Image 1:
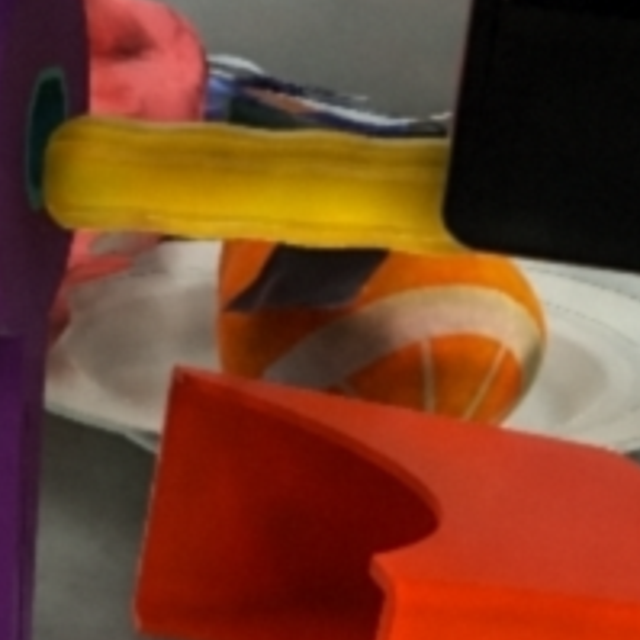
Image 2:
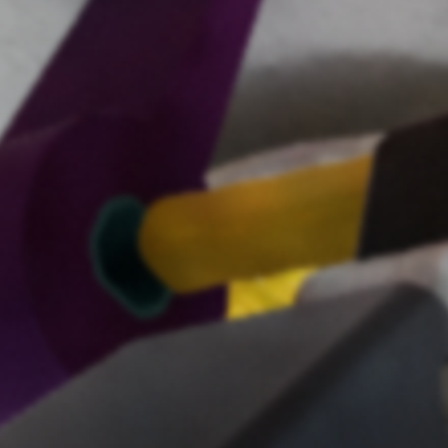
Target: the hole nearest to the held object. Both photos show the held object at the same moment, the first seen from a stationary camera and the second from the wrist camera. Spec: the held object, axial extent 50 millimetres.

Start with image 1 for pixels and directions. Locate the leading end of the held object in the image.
[55, 168]
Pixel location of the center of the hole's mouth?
[47, 136]
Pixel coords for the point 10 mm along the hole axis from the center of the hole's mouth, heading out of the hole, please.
[147, 143]
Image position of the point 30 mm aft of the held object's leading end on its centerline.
[362, 190]
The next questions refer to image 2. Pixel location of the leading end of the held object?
[161, 247]
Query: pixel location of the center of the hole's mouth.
[136, 256]
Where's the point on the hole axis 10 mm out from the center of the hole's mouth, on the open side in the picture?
[194, 240]
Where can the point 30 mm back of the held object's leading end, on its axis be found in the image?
[353, 209]
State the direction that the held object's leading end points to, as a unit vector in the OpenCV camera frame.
[-0.86, 0.27, 0.44]
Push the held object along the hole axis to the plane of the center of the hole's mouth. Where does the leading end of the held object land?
[153, 249]
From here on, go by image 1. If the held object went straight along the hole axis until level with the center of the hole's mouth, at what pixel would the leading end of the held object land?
[40, 166]
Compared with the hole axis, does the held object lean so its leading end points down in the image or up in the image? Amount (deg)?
0°
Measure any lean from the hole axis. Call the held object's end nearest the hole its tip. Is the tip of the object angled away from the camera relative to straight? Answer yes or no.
yes
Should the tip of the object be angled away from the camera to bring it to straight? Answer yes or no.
no
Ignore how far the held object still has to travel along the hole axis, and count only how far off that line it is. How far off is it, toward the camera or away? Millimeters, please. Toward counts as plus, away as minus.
+2 mm
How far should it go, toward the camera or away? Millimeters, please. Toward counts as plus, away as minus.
-2 mm
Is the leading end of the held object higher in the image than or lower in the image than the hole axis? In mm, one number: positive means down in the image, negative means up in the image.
+3
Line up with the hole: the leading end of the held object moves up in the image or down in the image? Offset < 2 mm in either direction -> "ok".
up
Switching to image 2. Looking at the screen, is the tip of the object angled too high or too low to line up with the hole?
Too high
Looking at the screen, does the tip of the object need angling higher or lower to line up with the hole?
Lower
